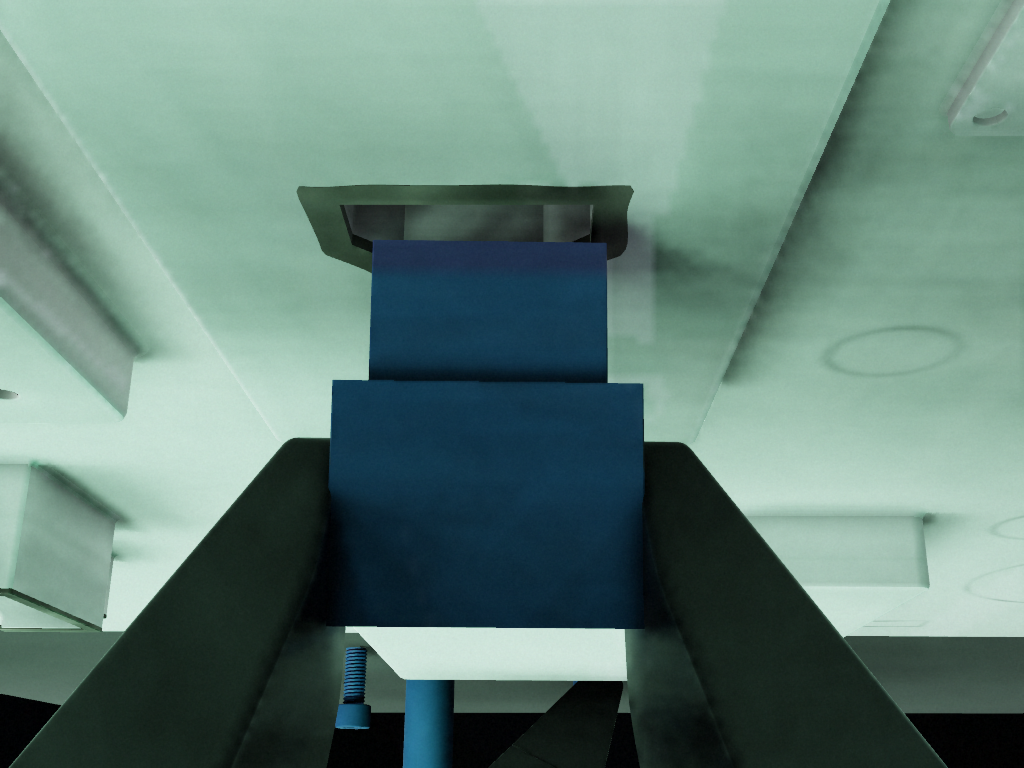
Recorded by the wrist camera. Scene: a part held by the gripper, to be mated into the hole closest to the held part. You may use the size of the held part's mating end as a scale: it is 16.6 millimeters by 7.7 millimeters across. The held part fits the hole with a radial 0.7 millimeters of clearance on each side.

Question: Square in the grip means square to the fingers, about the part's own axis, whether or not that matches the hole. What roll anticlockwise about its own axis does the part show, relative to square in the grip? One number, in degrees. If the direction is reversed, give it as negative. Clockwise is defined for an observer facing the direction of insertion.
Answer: 0
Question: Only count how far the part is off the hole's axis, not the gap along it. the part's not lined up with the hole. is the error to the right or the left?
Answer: to the right
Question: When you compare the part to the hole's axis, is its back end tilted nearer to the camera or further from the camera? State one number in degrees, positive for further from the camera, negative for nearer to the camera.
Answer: 10
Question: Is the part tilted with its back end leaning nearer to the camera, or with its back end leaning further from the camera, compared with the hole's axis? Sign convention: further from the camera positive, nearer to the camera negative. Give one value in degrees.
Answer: 10
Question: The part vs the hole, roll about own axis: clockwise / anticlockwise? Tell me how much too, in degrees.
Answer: 0 deg
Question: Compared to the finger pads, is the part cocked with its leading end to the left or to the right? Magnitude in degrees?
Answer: 0 deg
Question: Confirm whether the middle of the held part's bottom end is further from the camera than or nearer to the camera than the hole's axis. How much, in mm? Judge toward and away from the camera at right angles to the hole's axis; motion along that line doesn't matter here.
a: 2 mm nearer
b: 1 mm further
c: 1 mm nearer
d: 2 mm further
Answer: a
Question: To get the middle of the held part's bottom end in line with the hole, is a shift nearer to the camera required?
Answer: No
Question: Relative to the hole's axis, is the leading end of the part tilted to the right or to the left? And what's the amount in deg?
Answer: 0 deg
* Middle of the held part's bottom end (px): [490, 256]
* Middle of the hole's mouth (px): [467, 236]
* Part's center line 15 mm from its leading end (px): [487, 458]
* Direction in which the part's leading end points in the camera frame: [0.01, -0.98, 0.18]
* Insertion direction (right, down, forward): [0.01, -0.94, 0.34]
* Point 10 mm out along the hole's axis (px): [464, 358]
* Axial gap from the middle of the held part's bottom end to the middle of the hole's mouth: 3 mm
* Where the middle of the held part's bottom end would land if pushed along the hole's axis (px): [490, 224]
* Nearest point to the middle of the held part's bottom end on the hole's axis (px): [466, 268]
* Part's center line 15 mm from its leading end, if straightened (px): [486, 451]
